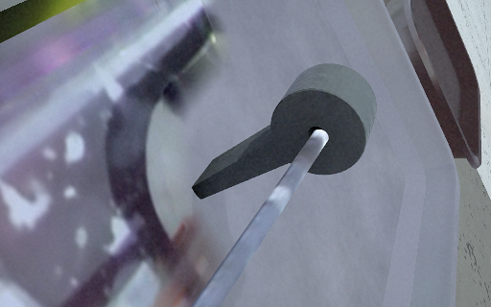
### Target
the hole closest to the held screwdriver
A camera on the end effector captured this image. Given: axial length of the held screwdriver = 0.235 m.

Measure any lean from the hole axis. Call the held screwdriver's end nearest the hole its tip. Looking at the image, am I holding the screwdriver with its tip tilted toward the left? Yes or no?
No
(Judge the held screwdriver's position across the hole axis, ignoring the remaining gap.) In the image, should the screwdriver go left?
Yes
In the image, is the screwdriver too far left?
No
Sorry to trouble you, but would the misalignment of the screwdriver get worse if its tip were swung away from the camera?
No
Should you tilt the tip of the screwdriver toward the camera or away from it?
away
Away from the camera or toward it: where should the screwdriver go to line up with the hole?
Away from it
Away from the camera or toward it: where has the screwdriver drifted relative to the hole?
Toward it
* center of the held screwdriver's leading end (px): (321, 135)
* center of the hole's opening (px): (316, 134)
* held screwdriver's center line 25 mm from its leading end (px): (292, 175)
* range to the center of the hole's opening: 19.4 cm
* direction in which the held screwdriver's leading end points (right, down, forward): [0.45, -0.50, 0.74]
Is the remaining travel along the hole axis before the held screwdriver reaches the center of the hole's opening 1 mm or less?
no
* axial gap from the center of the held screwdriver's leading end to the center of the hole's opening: 14.7 mm
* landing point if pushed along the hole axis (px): (331, 115)
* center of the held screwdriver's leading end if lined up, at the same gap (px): (306, 155)
